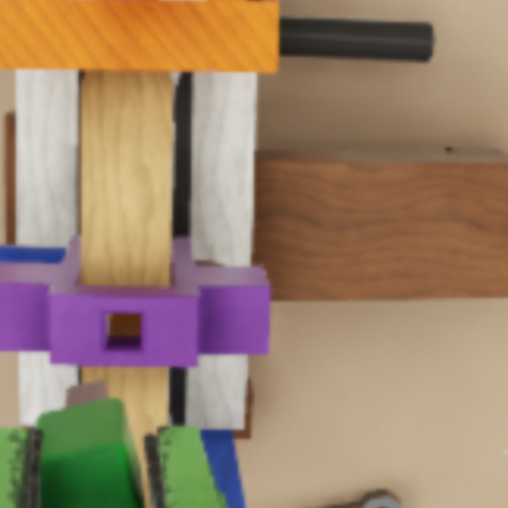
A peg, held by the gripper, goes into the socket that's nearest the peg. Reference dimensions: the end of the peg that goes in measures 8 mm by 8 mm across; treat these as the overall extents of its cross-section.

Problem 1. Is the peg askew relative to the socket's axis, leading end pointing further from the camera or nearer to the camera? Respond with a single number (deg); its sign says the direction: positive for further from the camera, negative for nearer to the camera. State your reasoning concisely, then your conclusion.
If it were straight, the peg would be seen about 22° from end-on
It's seen about 19° from end-on
Its tail end leans 22 - 19 = 3° nearer to the camera, so its leading end points further from the camera
Final answer: 3

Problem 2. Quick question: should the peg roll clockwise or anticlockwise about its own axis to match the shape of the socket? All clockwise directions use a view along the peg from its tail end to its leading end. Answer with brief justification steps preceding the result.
Across its leading end, its midline runs from (77, 396) to (105, 390)
Matched to the socket, that would run from (76, 393) to (105, 393)
So it's rolled about 14° anticlockwise
Final answer: clockwise

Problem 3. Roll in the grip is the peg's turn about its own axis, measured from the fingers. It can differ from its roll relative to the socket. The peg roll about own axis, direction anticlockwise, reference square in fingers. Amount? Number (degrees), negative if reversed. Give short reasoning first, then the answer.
Across its leading end, its midline runs from (77, 396) to (105, 390)
Square in the fingers, that would run from (76, 393) to (105, 393)
So it's rolled about 14° anticlockwise
Final answer: 14

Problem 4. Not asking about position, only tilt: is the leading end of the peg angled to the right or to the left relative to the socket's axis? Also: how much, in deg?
left, 3°

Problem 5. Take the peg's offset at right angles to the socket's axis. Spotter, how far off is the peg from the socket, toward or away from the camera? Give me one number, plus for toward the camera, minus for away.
-3.8 mm

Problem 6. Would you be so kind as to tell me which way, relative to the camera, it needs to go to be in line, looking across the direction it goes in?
Toward the camera
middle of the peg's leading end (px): (91, 393)
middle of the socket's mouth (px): (123, 331)
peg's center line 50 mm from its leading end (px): (86, 493)
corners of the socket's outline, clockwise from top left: (103, 312), (143, 313), (142, 350), (103, 349)
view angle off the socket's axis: 18°
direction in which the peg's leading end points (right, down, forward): [-0.06, -0.04, 1.00]
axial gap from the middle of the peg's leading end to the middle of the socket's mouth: 32.4 mm
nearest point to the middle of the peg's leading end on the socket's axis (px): (117, 380)
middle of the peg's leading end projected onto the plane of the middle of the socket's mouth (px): (100, 343)
